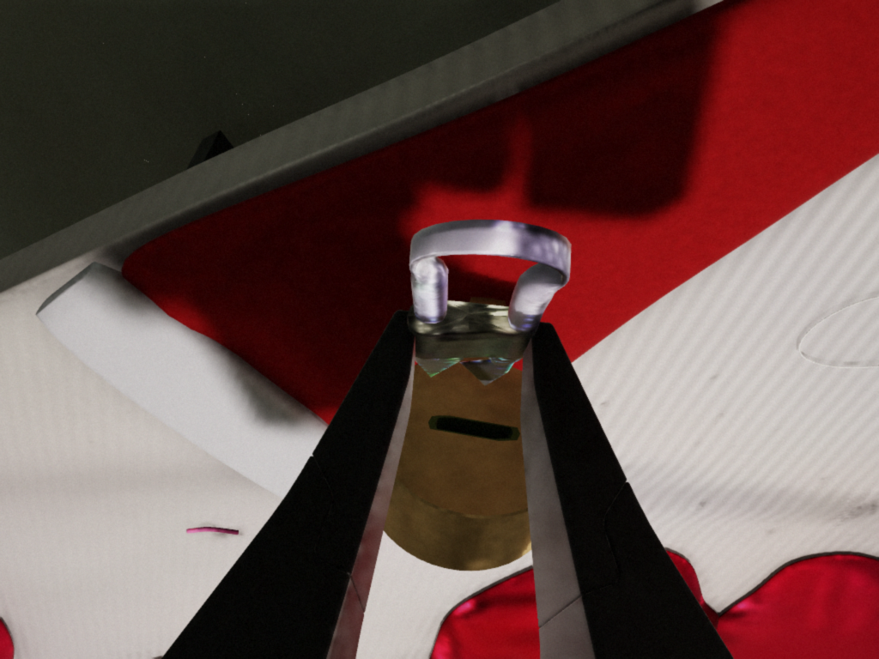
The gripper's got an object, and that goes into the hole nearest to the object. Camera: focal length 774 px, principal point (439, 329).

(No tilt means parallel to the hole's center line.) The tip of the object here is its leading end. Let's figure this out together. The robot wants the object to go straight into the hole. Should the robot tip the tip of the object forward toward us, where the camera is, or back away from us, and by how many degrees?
Forward toward us, 34 degrees.
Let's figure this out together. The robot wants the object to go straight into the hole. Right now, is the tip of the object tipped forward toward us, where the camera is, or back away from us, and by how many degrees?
Back away from us, 34 degrees.
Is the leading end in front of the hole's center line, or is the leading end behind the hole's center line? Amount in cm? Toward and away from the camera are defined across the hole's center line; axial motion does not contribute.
0.3 cm in front
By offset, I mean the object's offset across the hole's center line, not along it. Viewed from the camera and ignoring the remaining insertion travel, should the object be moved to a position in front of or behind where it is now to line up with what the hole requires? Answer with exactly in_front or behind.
behind
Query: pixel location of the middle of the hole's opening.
(474, 428)
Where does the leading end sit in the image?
(458, 381)
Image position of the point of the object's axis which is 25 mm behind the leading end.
(462, 363)
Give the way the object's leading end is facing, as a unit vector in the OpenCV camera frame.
[-0.02, 0.23, 0.97]
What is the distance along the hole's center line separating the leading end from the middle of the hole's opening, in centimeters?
2.0
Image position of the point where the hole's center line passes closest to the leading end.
(485, 379)
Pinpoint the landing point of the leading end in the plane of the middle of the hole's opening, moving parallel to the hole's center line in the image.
(448, 430)
